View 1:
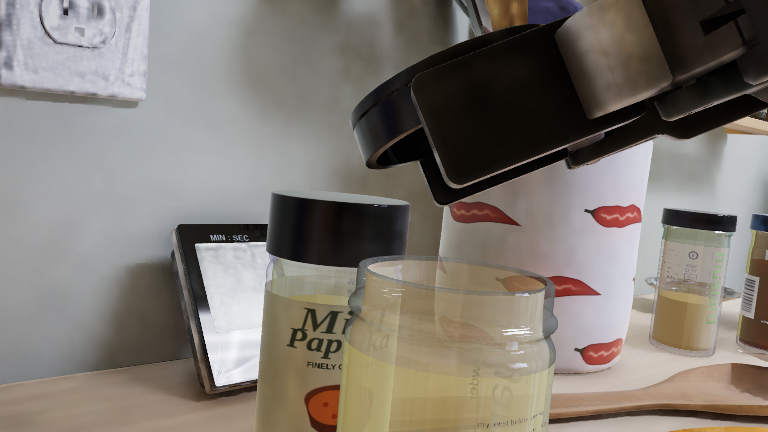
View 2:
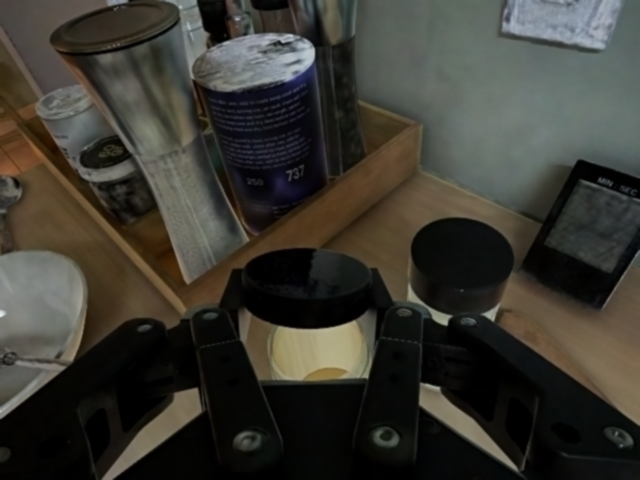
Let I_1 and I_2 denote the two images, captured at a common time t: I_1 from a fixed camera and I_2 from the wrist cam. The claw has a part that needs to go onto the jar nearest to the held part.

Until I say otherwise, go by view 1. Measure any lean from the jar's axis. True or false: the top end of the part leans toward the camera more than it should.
False
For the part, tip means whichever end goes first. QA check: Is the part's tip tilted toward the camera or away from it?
The tip is tilted 7° toward the camera.
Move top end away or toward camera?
toward
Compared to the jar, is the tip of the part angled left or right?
Right.
